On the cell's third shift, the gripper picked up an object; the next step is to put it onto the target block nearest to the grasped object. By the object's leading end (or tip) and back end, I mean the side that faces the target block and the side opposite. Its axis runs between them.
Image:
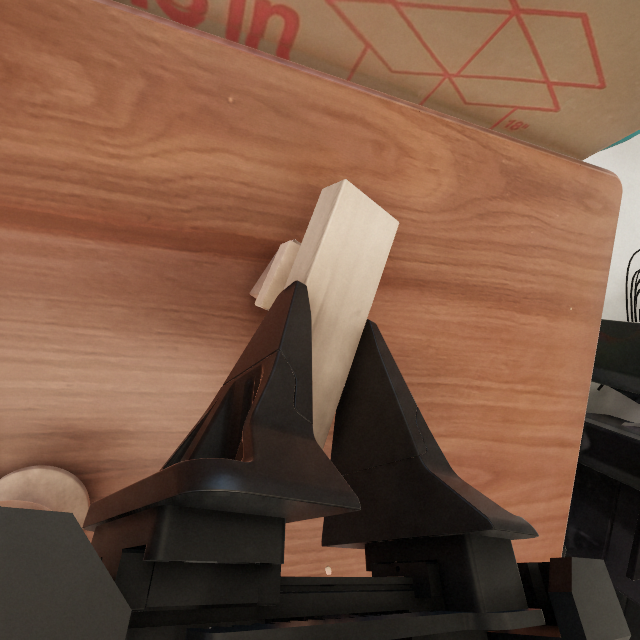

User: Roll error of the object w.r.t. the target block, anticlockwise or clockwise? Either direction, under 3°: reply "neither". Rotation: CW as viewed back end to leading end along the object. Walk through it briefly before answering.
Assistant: Across its leading end, its midline runs from [267, 433] to [349, 209]
Matched to the target block, that would run from [266, 432] to [350, 209]
So it's rolled about 0°
Final answer: neither
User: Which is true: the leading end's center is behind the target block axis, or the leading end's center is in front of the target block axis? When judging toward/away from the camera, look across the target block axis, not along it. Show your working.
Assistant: Leading end at [311, 314], target block at [307, 288]
Gap along the axis ≈ 11.4 mm
Pushed straight on, it lands at [302, 312]
Its miss has a component of 1.9 px toward the viewer
Scale that way ≈ 2.41 px/mm
Offset = 1.9 / 2.41 = 0.8 mm
Final answer: In front
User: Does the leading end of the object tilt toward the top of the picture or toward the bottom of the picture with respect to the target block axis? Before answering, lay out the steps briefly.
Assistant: Leading end at [311, 314]
10 mm back along its center line: [326, 315]
If it were straight, that would be at [319, 316]
The difference has a component of 2.2 px toward the top of the picture
At about 2.88 px/mm, that's 2.2 / 2.88 = 0.8 mm
Its back end leans asin(0.8 / 10) = 5° that way, so its leading end points toward the bottom of the picture
Final answer: Down
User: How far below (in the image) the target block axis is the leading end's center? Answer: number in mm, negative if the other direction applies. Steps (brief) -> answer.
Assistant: Leading end at [311, 314], target block at [307, 288]
Gap along the axis ≈ 11.4 mm
Pushed straight on, it lands at [302, 312]
Its miss has a component of 24.5 px toward the bottom of the picture
Scale that way ≈ 2.51 px/mm
Offset = 24.5 / 2.51 = 9.8 mm
Final answer: 9.8
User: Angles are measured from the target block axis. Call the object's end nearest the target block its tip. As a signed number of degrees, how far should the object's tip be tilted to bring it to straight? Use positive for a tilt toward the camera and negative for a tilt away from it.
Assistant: -15°
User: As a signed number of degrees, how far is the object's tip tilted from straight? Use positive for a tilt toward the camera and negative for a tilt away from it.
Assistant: +15°
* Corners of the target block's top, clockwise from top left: [290, 238], [353, 271], [324, 336], [259, 306]
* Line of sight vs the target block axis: 17°
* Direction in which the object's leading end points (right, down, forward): [-0.57, -0.05, 0.82]
